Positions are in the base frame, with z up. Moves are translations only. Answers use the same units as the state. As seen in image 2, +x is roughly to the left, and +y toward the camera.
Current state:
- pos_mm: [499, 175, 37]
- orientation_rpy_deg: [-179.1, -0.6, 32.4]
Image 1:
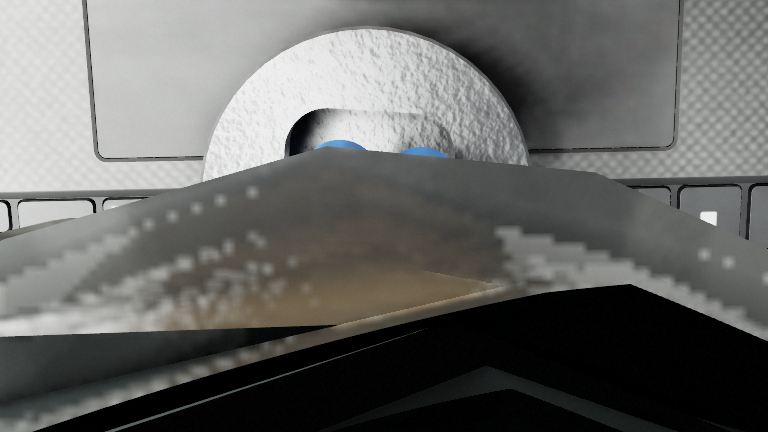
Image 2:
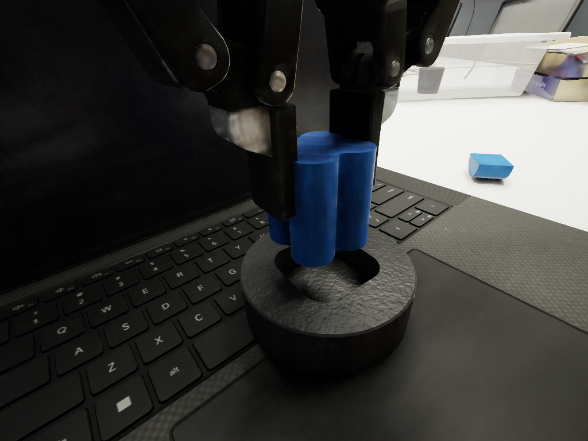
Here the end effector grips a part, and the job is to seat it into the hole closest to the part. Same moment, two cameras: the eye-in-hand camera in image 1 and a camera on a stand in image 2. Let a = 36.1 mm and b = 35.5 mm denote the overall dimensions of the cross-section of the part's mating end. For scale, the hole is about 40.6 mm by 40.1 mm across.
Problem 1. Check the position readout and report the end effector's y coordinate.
175 mm

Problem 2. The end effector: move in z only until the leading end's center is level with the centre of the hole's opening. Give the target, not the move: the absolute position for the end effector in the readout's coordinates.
[499, 175, 24]

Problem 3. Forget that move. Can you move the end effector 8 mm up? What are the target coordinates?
[499, 175, 45]
